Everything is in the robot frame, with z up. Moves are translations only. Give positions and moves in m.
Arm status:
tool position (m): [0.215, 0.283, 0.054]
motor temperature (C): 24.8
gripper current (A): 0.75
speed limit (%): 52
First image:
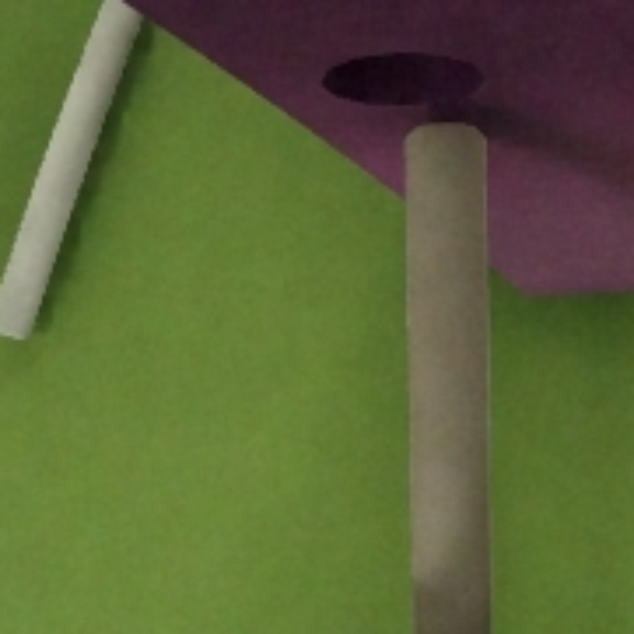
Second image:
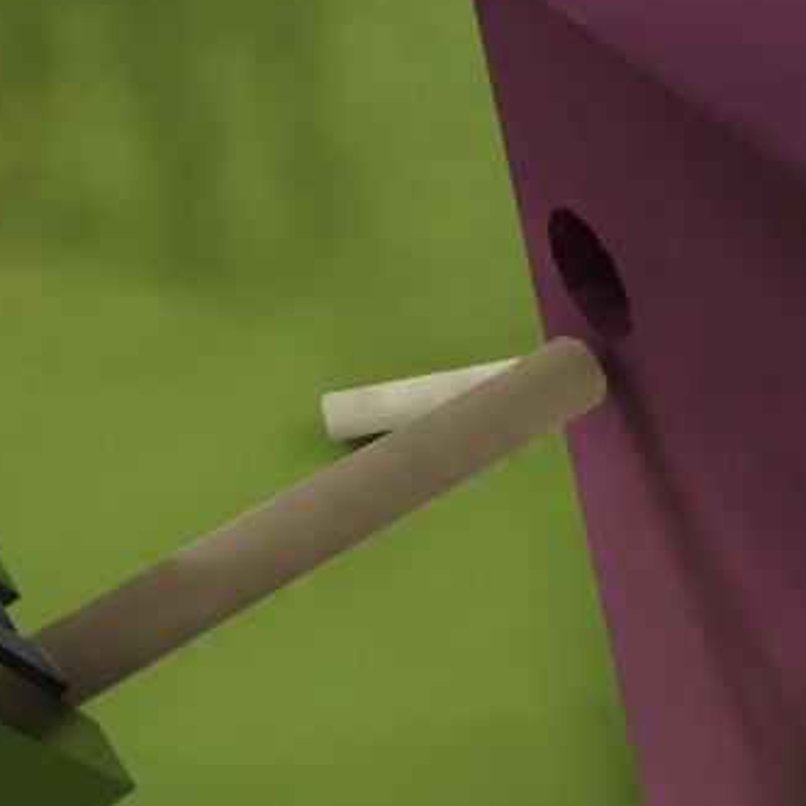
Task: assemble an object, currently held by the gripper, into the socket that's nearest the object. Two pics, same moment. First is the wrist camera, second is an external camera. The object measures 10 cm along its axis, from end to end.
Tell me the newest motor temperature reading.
24.8 C
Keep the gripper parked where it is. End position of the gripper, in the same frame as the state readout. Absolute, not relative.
[0.215, 0.283, 0.054]
